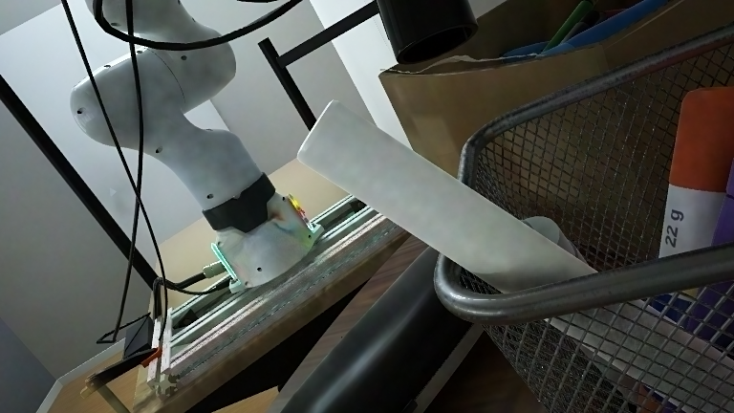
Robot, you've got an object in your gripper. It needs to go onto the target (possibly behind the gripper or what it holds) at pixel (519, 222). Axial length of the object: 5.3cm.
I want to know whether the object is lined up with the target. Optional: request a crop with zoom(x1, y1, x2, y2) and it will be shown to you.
zoom(260, 0, 620, 360)
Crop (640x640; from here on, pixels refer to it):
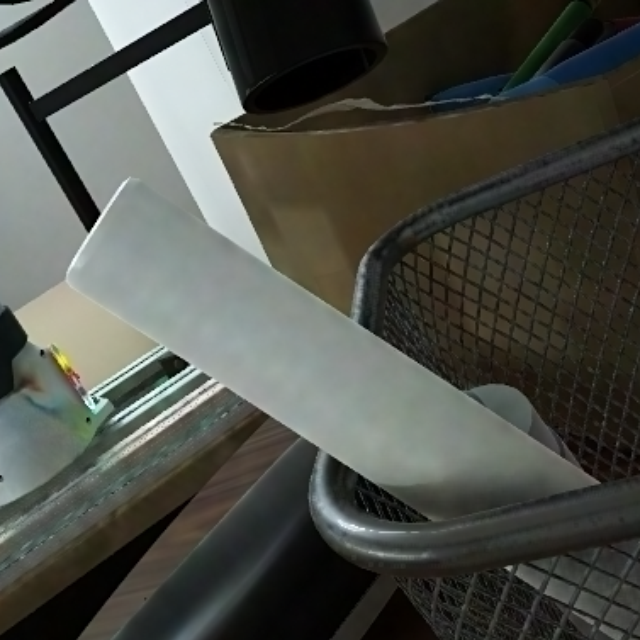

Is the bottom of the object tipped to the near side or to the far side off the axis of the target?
near side

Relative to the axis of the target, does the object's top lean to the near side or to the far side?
far side

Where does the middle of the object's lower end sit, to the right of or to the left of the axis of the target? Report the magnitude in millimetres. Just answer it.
1.0 mm left

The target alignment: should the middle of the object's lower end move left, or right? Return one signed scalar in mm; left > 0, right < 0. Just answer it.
-1.0

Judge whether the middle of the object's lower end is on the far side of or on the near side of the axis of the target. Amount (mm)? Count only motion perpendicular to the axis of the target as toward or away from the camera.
3.3 mm to the far side

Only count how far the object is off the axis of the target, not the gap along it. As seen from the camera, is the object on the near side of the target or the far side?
far
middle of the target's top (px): [460, 394]
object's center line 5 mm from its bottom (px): [301, 42]
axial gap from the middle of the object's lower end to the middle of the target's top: 45.5 mm
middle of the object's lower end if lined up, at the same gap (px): [324, 80]
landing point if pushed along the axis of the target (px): [449, 386]
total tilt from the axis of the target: 25 degrees
